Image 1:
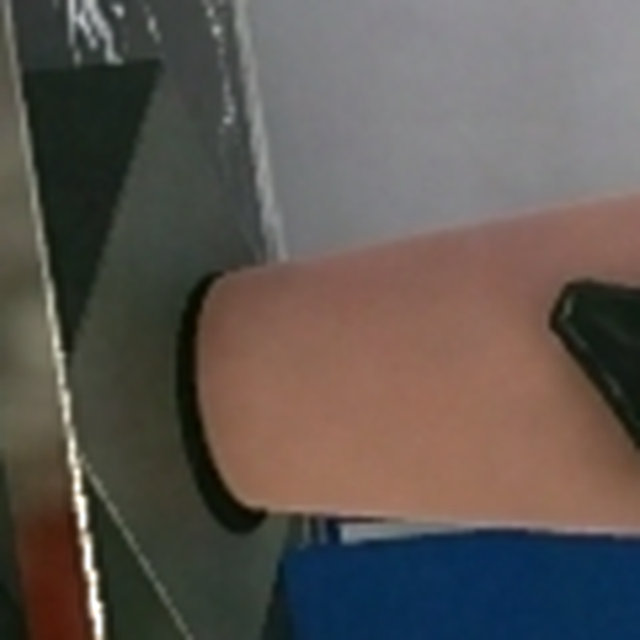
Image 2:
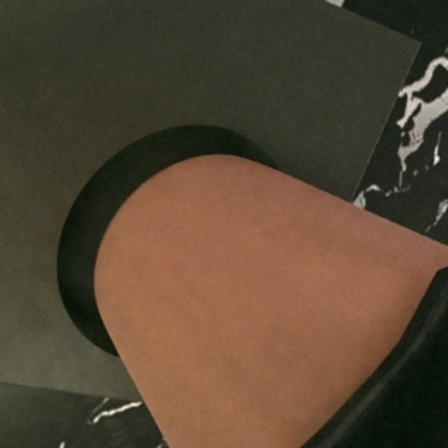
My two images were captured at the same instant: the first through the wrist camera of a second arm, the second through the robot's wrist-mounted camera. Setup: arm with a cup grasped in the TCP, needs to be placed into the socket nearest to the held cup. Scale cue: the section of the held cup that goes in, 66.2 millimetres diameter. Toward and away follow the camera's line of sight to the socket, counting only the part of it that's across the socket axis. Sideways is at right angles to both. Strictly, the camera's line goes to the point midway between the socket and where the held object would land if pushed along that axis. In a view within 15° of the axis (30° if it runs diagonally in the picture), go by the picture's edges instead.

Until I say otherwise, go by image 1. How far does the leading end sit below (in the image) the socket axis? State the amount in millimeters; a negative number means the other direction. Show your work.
Leading end at [241, 392], socket at [230, 406]
Gap along the axis ≈ 0.7 mm
Pushed straight in, it lands at [238, 392]
Its miss has a component of 13.3 px toward the top of the picture
Scale that way ≈ 3.92 px/mm
Offset = 13.3 / 3.92 = 3.4 mm
So: -3.4
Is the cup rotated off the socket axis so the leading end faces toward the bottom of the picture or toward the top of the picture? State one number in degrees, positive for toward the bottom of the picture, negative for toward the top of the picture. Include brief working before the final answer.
Leading end at [241, 392]
50 mm back along its center line: [415, 382]
If it were straight, that would be at [415, 381]
The difference has a component of 1.1 px toward the bottom of the picture
At about 3.98 px/mm, that's 1.1 / 3.98 = 0.3 mm
Its back end leans asin(0.3 / 50) = 0° that way
So: 0
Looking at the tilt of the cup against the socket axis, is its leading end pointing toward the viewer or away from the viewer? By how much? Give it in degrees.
0 deg
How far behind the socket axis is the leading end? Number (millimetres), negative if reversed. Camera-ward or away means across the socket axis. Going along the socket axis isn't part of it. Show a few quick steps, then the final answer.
Image 1: leading end at [241, 392], socket at [230, 406]
Image 2: leading end at [199, 261], socket at [180, 248]
Let g be the gap along the axis, d the offset away from image 1's camera, and s the offset downward in image 1
s ≈ -3.4 mm
In image 1 it looks 3.1 mm out along the axis: 0.92 g + 0.4 d = 3.1
In image 2 it looks 6.0 mm out along the axis: 0.58 g + 0.77 d - 0.28 s = 6.0
Solving: g = 0.8 mm, d = 6.0 mm
So: 6.0
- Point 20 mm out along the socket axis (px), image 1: [300, 401]
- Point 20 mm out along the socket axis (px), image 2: [214, 280]
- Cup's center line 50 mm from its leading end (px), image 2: [295, 351]
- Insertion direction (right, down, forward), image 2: [-0.46, -0.41, 0.79]
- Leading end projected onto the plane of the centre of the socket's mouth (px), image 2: [198, 260]
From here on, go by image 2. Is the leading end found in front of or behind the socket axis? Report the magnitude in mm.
Behind, 6.9 mm
